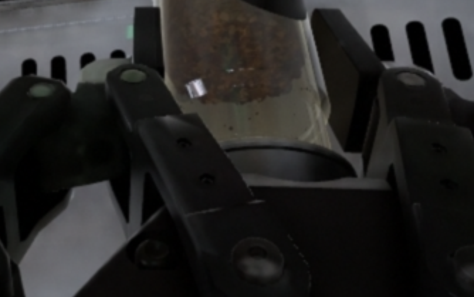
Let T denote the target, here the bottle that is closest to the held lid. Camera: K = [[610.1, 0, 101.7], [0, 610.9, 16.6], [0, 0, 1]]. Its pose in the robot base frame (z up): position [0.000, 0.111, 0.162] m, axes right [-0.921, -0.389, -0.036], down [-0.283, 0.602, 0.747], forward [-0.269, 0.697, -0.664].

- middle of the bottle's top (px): (249, 176)
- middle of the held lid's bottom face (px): (251, 187)
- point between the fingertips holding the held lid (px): (231, 38)
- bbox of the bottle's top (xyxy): [166, 133, 335, 211]
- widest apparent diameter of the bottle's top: 169 px
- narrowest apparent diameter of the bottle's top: 78 px
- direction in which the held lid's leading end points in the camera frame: [0.04, -0.75, 0.66]
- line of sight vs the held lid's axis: 64 degrees
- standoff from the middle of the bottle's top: 3.5 mm
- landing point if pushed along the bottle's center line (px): (249, 173)
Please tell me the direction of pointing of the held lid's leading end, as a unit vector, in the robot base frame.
[0.00, -0.01, -1.00]
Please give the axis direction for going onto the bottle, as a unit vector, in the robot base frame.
[0.00, 0.00, -1.00]
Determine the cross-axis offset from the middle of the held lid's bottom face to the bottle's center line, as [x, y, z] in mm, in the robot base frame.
[-0.9, 1.5, 0.0]
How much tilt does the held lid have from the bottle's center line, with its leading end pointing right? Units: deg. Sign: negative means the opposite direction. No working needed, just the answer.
0
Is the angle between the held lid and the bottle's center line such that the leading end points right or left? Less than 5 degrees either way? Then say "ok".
ok
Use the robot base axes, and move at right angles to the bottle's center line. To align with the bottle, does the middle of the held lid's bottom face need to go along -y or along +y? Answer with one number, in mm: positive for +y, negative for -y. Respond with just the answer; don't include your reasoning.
1.5
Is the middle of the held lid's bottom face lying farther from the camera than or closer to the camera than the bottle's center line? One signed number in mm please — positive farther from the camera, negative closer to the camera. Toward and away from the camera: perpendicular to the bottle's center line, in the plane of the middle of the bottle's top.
-1.8
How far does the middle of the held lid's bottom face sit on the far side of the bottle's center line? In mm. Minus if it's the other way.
-1.8
